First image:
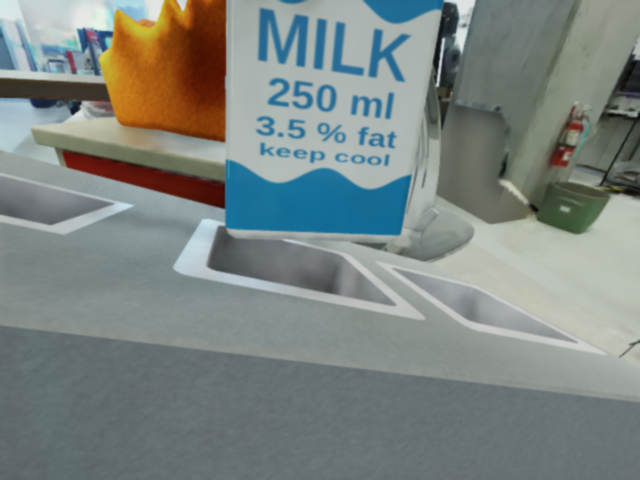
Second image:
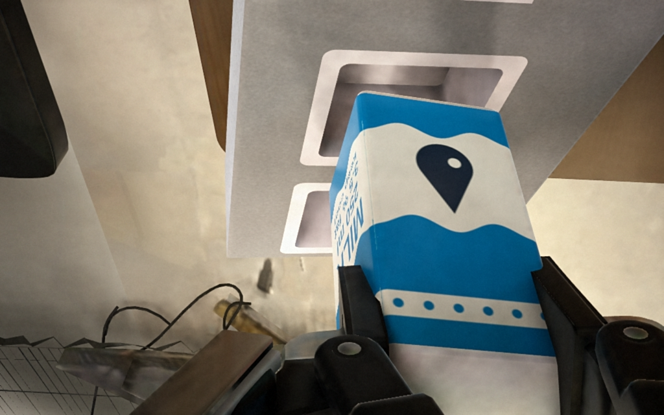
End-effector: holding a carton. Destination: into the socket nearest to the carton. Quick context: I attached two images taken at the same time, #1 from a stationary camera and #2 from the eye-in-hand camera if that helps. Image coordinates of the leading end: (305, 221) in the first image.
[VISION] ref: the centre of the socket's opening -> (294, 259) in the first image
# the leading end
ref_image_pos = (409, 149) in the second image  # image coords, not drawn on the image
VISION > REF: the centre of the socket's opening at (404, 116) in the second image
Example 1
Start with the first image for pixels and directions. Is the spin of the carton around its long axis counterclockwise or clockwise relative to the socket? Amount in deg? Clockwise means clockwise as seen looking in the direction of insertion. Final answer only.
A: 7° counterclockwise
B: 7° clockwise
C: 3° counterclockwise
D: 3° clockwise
D
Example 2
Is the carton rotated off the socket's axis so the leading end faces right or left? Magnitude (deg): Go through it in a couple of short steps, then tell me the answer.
Leading end at (305, 221)
30 mm back along its center line: (316, 103)
If it were straight, that would be at (339, 111)
The difference has a component of 23.7 px left
At about 3.97 px/mm, that's 23.7 / 3.97 = 6.0 mm
Its back end leans asin(6.0 / 30) = 12° that way, so its leading end points right
Final answer: Right, 12°
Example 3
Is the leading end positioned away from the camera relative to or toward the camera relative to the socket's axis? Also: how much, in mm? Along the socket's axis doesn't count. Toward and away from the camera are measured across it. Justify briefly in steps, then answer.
The first image: leading end at (305, 221), socket at (294, 259)
The second image: leading end at (409, 149), socket at (404, 116)
Let g be the gap along the axis, d the offset away from the first image's camera, and s the offset to the right in the first image
s ≈ -0.2 mm
In the first image it looks 11.0 mm out along the axis: 0.97 g + 0.24 d = 11.0
In the second image it looks -0.2 mm across the axis (right is positive): 0.83 d - 0.56 s = -0.2
Solving: g = 11.4 mm, d = -0.4 mm
Final answer: Toward, 0.4 mm
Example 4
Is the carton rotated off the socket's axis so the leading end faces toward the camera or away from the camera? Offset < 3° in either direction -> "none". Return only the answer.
Away
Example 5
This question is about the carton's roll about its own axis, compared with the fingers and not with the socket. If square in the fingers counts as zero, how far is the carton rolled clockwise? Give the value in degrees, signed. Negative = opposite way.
+12
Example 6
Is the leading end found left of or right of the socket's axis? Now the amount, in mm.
Left, 0.2 mm
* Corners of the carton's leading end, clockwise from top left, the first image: (238, 202), (353, 209), (400, 246), (225, 240)
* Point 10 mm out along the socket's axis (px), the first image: (305, 225)
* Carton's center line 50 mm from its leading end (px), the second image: (432, 297)
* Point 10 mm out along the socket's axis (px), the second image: (409, 145)
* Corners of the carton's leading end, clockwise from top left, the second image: (357, 86), (498, 105), (452, 202), (328, 188)
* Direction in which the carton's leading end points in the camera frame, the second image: [-0.04, -0.75, 0.66]
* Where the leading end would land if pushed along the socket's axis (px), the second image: (403, 115)
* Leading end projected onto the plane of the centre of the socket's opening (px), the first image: (294, 259)
